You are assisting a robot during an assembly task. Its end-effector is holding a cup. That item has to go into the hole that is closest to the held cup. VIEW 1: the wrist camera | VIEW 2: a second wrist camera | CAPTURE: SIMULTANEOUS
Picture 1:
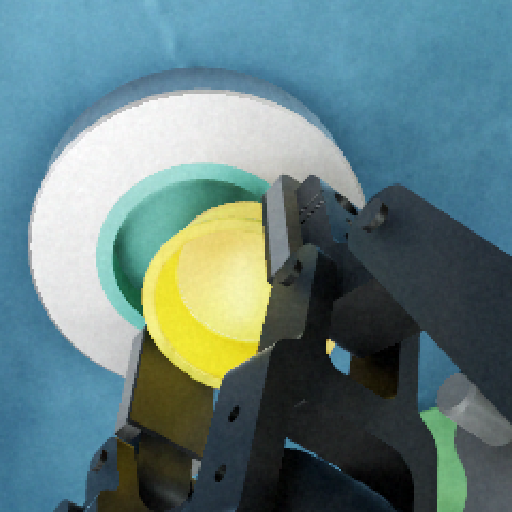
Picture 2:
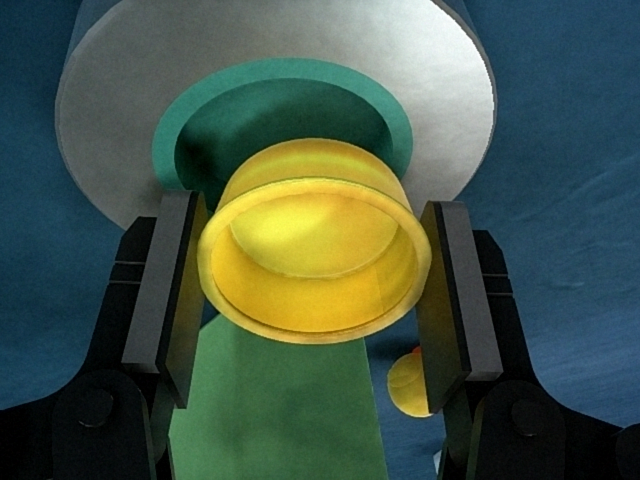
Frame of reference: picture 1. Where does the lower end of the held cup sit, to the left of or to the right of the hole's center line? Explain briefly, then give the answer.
Leading end at [250, 276], hole at [200, 261]
Gap along the axis ≈ 5.4 mm
Pushed straight in, it lands at [247, 265]
Its miss has a component of 45.9 px right
Scale that way ≈ 3.82 px/mm
Offset = 45.9 / 3.82 = 12.0 mm
Answer: Right

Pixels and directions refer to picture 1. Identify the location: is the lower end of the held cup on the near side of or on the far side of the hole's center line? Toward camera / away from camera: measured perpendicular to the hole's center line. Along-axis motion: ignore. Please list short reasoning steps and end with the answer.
Picture 1: leading end at [250, 276], hole at [200, 261]
Picture 2: leading end at [314, 215], hole at [285, 165]
Let g be the gap along the axis, d the offset away from picture 1's camera, and s the offset to the right in picture 1
s ≈ 12.0 mm
In picture 1 it looks 5.0 mm out along the axis: 0.49 g + 0.87 d - 0.06 s = 5.0
In picture 2 it looks 11.5 mm out along the axis: 0.75 g + 0.44 d + 0.49 s = 11.5
Solving: g = 5.4 mm, d = 3.5 mm
Answer: Far side

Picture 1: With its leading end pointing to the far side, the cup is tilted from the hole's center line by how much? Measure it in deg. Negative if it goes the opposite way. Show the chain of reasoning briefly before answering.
Leading end at [250, 276]
10 mm back along its center line: [244, 294]
If it were straight, that would be at [254, 297]
The difference has a component of 3.2 px to the near side
At about 3.43 px/mm, that's 3.2 / 3.43 = 0.9 mm
Its back end leans asin(0.9 / 10) = 5° that way, so its leading end points to the far side
Answer: +5

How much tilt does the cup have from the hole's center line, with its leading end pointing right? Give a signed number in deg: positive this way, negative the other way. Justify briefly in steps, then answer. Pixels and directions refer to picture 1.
Leading end at [250, 276]
10 mm back along its center line: [244, 294]
If it were straight, that would be at [254, 297]
The difference has a component of 9.9 px left
At about 4.1 px/mm, that's 9.9 / 4.1 = 2.4 mm
Its back end leans asin(2.4 / 10) = 14° that way, so its leading end points right
Answer: +14
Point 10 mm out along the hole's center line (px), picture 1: [202, 281]
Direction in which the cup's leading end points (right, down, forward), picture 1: [0.20, -0.49, 0.85]
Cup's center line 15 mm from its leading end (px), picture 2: [314, 262]
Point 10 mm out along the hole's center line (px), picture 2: [289, 202]
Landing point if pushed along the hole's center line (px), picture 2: [311, 196]
